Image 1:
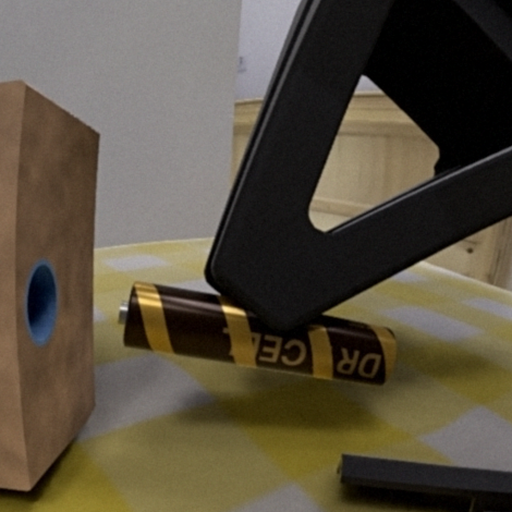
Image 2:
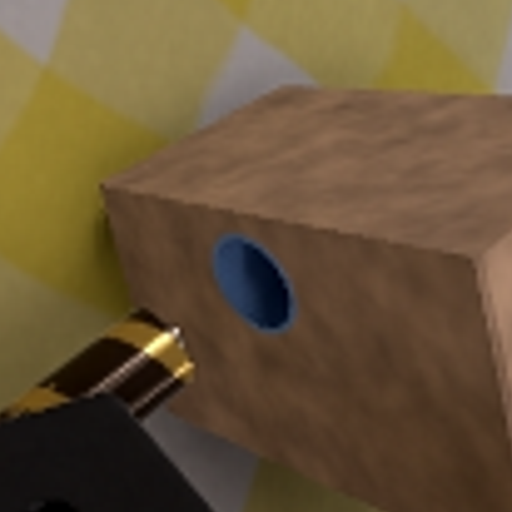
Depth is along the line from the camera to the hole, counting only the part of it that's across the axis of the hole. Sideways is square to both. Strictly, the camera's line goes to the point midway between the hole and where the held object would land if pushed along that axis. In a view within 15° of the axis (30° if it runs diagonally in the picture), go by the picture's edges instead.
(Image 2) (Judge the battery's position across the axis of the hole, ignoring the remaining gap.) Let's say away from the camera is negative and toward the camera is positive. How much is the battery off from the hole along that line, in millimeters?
-2 mm

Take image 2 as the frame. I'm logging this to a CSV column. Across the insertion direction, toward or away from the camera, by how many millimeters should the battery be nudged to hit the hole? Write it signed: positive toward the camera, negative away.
2

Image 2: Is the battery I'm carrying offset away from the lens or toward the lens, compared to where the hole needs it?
It's offset away from the lens.

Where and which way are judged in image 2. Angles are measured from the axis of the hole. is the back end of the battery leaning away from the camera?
yes

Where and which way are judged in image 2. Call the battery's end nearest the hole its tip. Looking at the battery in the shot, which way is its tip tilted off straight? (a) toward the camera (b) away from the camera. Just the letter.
a

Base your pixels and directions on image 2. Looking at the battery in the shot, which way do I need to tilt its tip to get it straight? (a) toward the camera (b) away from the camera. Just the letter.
b

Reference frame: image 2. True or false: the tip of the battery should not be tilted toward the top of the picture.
True

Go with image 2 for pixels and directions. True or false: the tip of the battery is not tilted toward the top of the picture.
False
